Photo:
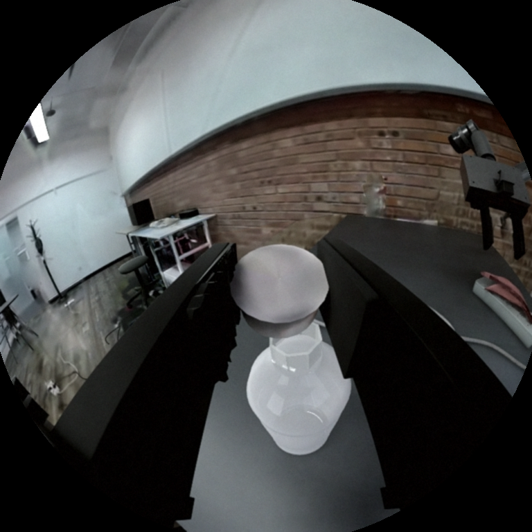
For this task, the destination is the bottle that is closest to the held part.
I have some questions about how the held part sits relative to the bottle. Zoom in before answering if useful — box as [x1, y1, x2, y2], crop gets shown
[200, 260, 360, 420]
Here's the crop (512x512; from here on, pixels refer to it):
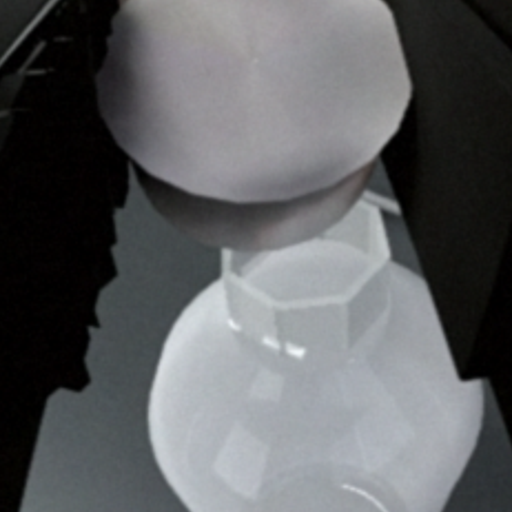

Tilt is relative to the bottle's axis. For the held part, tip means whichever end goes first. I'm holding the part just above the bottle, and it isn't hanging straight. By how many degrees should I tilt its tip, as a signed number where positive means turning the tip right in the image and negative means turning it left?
5°

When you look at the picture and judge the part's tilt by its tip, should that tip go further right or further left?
The tip should go further right.

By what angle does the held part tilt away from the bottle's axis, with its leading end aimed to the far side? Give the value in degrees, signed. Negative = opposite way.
20

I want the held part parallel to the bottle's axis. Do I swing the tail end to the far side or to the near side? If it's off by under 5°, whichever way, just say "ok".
Far side

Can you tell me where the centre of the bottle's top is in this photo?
[303, 241]

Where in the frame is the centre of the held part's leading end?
[253, 138]

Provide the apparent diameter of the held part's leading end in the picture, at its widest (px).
245

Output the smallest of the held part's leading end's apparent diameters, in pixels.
206

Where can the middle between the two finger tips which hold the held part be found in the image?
[249, 42]

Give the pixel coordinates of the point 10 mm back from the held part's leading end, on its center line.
[253, 92]

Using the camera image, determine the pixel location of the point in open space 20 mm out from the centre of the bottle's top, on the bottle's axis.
[294, 139]

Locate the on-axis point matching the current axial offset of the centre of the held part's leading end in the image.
[293, 131]

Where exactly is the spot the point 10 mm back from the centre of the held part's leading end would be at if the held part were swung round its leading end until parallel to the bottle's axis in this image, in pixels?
[244, 72]

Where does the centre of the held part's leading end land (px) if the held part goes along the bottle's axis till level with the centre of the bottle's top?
[269, 246]

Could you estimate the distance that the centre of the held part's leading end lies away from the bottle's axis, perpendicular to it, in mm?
5.2
